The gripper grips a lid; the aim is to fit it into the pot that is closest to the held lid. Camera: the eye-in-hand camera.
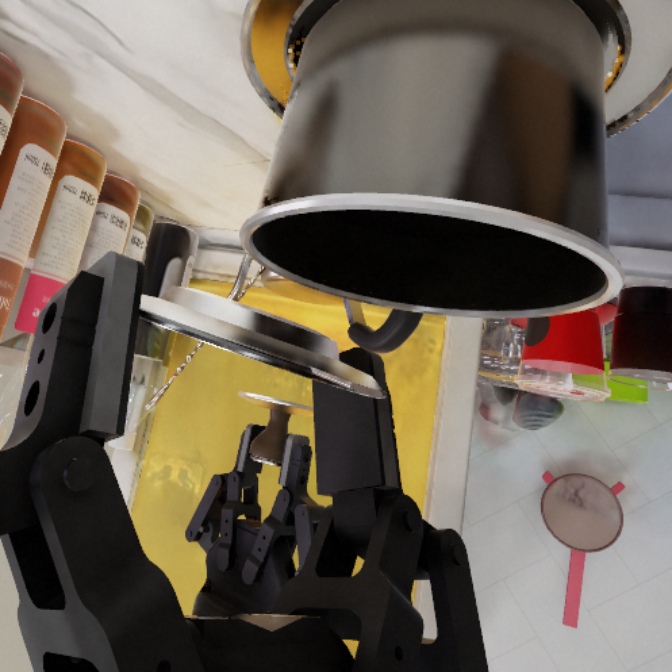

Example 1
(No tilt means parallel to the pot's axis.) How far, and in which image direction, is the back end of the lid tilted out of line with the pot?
8° to the left

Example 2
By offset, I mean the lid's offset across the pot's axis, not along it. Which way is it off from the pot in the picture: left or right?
Left

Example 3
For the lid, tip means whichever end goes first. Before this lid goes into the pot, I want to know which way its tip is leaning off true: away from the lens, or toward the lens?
Toward the lens

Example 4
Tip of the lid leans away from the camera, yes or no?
No

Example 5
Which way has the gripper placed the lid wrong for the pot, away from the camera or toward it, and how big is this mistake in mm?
Away from the camera, 21.5 mm.

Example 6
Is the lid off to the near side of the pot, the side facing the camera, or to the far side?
far
